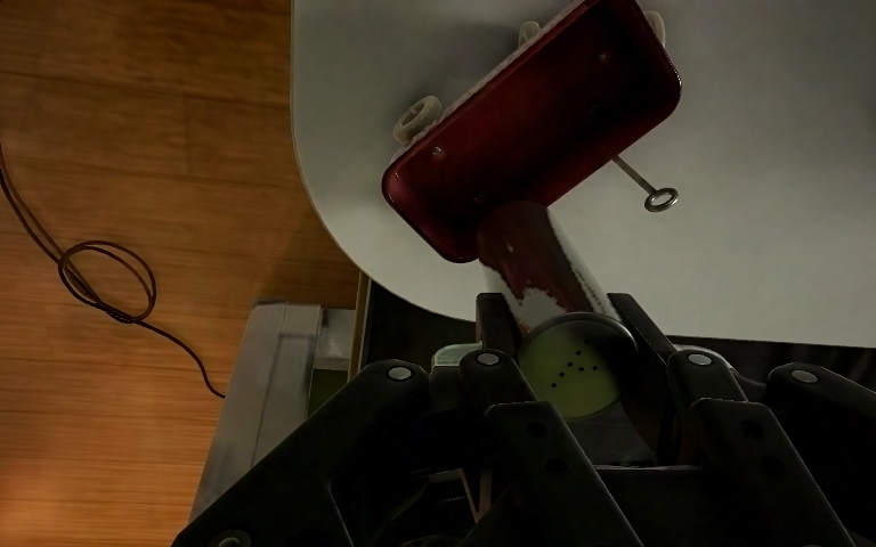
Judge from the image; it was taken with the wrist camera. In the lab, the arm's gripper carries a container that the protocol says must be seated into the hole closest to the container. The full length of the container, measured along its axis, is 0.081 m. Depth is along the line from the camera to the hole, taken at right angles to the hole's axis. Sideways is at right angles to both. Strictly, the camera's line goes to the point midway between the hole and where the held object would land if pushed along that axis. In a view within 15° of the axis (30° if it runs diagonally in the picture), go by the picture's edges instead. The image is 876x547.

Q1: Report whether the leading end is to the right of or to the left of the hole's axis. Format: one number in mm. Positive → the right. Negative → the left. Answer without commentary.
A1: -17.9
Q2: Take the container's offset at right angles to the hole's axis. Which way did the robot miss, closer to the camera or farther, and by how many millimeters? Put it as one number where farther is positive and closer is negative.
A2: +29.9 mm
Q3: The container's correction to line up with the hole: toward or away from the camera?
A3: Toward
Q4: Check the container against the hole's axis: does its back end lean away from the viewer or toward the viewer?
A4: toward
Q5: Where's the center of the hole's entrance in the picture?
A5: [528, 142]
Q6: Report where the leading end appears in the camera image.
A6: [519, 241]
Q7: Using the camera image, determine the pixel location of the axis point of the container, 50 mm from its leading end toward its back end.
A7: [547, 307]
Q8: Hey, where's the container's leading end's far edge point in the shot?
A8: [536, 275]
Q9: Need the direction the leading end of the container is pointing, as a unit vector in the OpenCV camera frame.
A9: [-0.04, -0.42, 0.90]
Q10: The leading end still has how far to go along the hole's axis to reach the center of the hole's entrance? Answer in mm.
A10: 5.2 mm
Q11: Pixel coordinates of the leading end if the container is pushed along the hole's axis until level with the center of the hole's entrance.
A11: [516, 234]
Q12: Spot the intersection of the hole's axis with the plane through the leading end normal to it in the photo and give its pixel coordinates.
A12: [532, 147]
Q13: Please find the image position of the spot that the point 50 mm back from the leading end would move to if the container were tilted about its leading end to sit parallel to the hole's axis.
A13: [553, 324]
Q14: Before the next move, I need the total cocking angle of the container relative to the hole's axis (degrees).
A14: 7°
